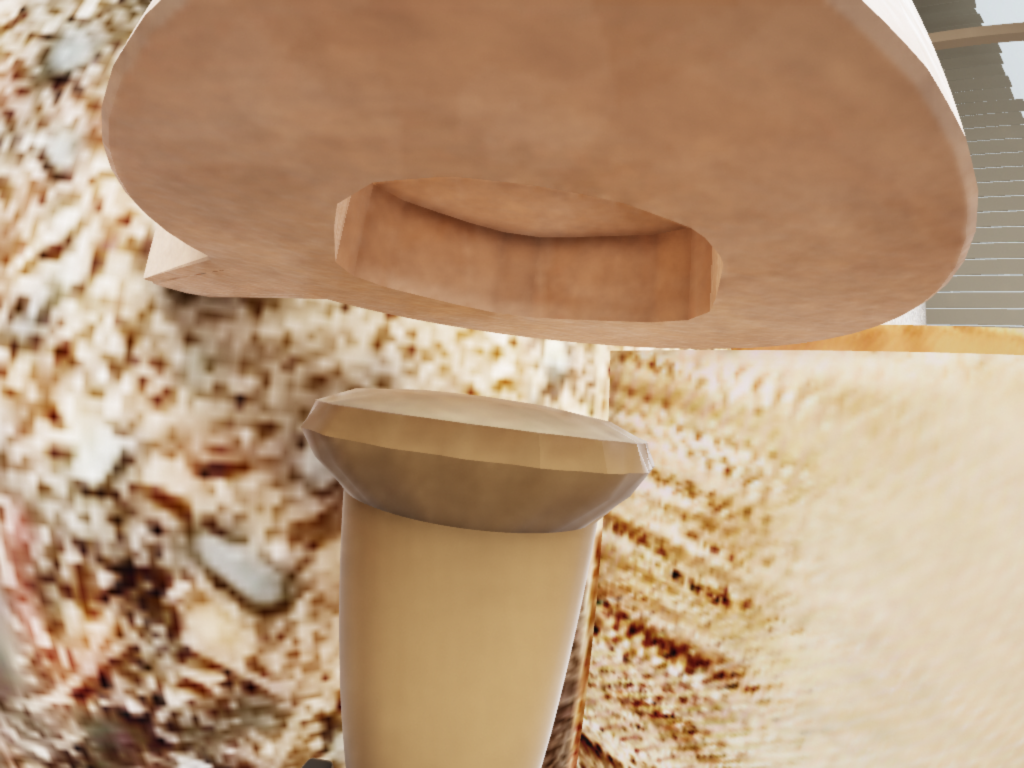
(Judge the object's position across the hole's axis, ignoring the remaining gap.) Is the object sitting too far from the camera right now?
Yes
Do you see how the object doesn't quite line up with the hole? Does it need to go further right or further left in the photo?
It needs to go further right.
